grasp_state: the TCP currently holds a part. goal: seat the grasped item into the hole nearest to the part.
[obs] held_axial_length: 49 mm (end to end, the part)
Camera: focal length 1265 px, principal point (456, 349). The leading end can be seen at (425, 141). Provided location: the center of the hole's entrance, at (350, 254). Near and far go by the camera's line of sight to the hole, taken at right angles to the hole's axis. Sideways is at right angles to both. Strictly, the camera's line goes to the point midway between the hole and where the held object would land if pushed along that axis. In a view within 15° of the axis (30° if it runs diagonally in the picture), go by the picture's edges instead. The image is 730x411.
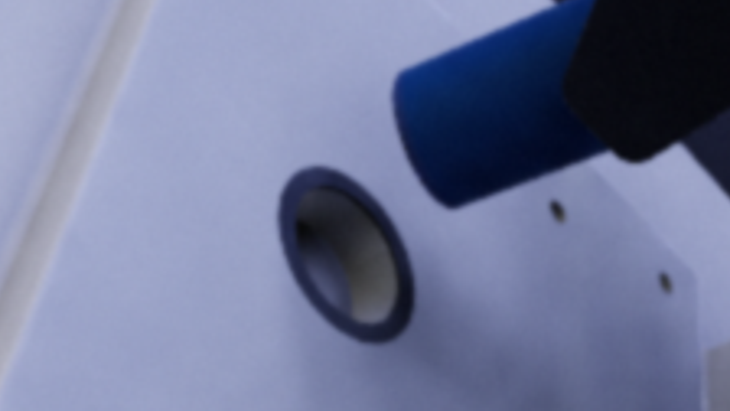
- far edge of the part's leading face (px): (445, 130)
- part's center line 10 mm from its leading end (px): (507, 108)
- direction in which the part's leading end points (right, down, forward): [-0.89, 0.30, 0.35]
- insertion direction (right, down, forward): [-0.76, 0.35, 0.55]
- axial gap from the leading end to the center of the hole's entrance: 14.6 mm
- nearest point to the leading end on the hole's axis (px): (445, 201)
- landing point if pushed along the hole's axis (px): (332, 197)

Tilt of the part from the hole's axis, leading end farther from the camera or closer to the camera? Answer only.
closer

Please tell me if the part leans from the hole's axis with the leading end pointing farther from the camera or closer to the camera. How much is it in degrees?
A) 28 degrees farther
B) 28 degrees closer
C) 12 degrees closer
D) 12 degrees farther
C

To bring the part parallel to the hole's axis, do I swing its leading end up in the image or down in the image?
down

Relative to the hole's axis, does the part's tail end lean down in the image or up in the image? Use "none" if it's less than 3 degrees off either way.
down
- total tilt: 14 degrees
